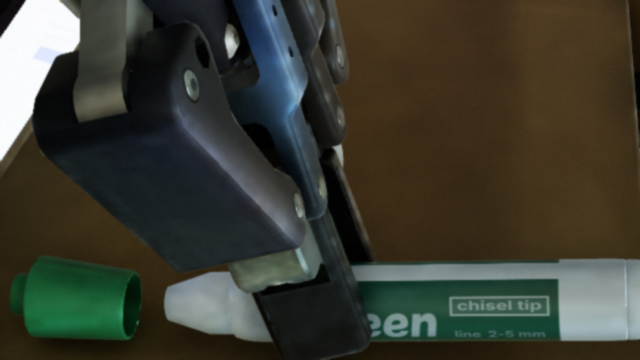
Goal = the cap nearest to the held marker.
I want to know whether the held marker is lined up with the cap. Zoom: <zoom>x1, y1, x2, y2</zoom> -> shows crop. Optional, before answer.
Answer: <zoom>50, 140, 270, 360</zoom>
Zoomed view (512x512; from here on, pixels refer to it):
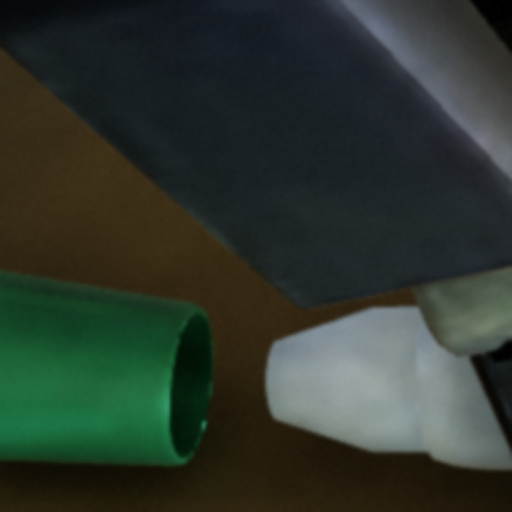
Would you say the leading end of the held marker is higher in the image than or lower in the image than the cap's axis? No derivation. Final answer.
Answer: higher
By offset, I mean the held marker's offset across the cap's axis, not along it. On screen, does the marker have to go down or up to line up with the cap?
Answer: Down
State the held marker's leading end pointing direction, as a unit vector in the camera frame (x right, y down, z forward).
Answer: [-0.98, 0.03, 0.20]
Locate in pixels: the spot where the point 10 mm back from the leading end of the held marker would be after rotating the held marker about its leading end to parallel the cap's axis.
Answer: (375, 390)
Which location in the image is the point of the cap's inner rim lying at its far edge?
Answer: (210, 387)
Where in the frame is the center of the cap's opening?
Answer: (190, 385)
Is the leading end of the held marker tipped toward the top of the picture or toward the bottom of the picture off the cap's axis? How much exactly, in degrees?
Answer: down, 6°
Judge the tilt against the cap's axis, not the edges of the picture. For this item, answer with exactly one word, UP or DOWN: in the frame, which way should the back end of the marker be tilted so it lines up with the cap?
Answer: DOWN
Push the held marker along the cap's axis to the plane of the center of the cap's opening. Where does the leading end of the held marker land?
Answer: (199, 372)
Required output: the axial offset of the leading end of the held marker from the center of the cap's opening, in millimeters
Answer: 8.2 mm
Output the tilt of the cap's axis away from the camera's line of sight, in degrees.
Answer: 74°
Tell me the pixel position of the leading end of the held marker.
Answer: (278, 380)
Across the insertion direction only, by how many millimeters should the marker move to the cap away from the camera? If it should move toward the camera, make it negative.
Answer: -2.6 mm
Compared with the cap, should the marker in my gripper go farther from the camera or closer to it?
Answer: It should go closer to the camera.
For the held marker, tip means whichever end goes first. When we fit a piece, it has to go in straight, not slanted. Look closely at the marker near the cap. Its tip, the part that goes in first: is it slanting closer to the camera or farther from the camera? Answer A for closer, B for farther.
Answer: B
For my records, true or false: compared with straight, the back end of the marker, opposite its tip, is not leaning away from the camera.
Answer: True
